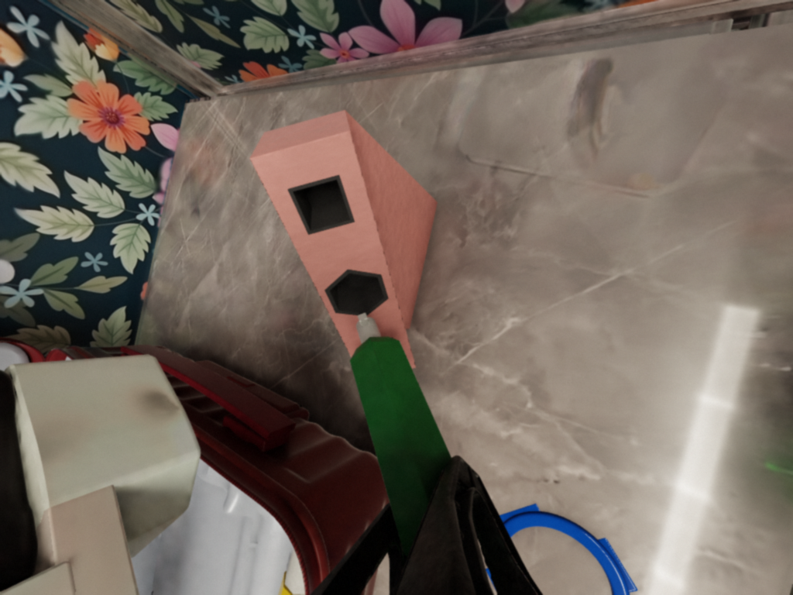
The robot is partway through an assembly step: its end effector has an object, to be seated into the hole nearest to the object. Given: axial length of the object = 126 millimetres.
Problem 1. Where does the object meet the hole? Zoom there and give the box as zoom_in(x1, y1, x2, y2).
zoom_in(150, 190, 540, 580)
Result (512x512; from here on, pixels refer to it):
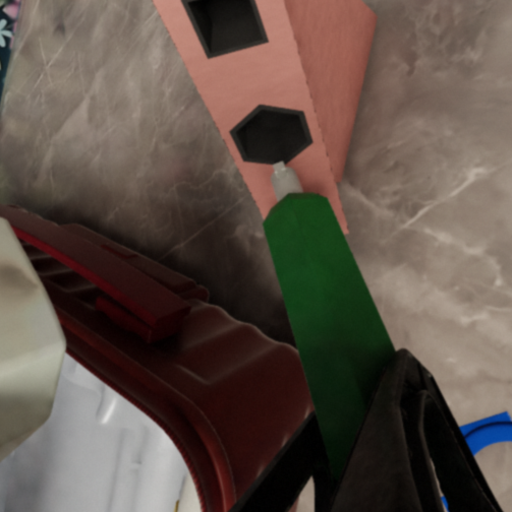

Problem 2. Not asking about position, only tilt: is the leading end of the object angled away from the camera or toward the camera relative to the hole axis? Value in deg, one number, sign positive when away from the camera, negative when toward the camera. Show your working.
If it were straight, the object would be seen about 46° from end-on
It's seen about 50° from end-on
Its tail end leans 50 - 46 = 4° away from the camera, so its leading end points toward the camera
Final answer: -4

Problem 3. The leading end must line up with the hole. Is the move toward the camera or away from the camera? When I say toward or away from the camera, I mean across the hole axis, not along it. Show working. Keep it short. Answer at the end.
Leading end at x=283, y=175, hole at x=272, y=137
Gap along the axis ≈ 6.0 mm
Pushed straight in, it lands at x=281, y=166
Its miss has a component of 30.3 px away from the camera
Scale that way ≈ 1.62 px/mm
Offset = 30.3 / 1.62 = 18.7 mm
Final answer: toward

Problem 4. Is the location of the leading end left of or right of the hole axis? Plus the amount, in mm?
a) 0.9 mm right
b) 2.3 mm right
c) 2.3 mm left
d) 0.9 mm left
b

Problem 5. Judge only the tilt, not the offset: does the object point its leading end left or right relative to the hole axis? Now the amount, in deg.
left, 9°

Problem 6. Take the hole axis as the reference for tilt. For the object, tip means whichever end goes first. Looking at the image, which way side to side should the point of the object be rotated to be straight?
Right
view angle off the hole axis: 40°
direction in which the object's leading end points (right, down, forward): [-0.33, -0.66, 0.68]
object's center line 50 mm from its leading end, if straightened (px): x=296, y=273
